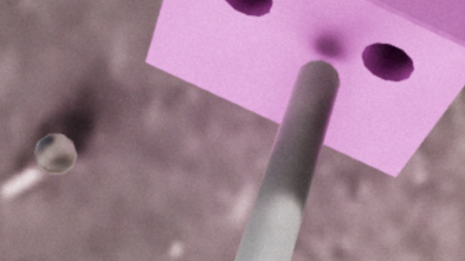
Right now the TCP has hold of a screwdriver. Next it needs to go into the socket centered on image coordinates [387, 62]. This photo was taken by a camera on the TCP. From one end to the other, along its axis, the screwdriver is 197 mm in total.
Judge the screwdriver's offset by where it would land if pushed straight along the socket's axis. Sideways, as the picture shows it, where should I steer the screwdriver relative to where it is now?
Further right

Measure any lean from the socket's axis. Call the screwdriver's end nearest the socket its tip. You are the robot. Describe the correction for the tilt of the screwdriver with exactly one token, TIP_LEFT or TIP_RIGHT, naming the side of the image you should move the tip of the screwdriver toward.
TIP_RIGHT

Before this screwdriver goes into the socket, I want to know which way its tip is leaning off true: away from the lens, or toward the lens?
Away from the lens

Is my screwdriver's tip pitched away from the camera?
Yes.

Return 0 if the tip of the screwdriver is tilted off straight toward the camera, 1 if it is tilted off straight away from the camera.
1

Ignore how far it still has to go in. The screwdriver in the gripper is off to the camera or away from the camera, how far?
Away from the camera, 2 mm.

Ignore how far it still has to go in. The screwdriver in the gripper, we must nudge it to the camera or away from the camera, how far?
To the camera, 2 mm.
